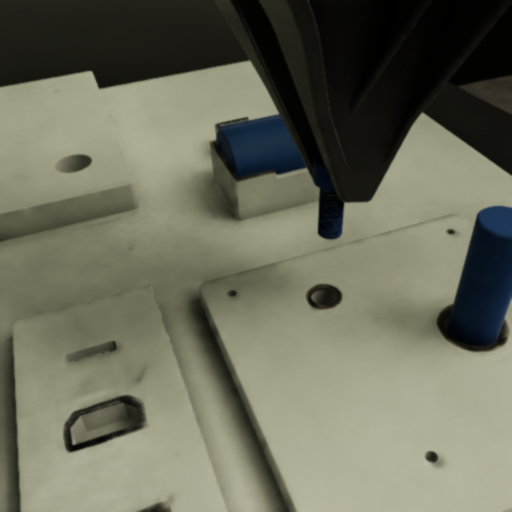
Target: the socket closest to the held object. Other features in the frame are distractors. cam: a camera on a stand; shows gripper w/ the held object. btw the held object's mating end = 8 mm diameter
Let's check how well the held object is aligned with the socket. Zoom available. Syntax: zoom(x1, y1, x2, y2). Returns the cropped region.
zoom(230, 130, 450, 350)
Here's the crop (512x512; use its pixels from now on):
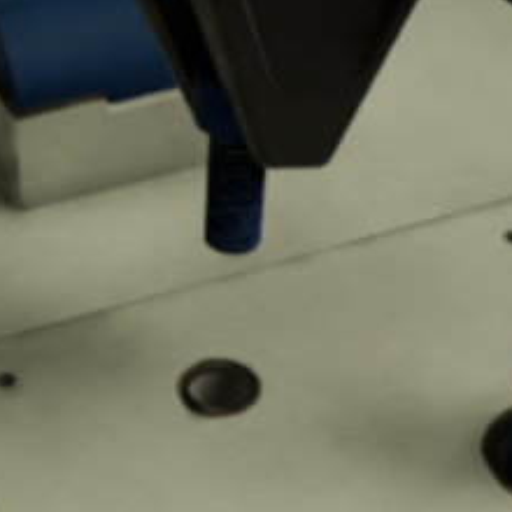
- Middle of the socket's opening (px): (218, 387)
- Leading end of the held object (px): (232, 240)
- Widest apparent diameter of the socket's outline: 60 px
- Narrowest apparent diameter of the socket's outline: 40 px
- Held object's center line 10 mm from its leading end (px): (235, 181)
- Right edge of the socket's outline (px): (248, 388)
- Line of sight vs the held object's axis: 55°
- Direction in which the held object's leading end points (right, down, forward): [0.03, 0.79, 0.61]

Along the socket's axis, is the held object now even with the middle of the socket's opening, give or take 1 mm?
No
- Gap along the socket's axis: 23.2 mm
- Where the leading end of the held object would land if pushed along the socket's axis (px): (229, 362)

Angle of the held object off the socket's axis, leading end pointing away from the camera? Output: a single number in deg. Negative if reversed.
-1

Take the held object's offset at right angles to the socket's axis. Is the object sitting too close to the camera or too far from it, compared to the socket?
Too far

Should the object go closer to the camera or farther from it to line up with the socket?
Closer
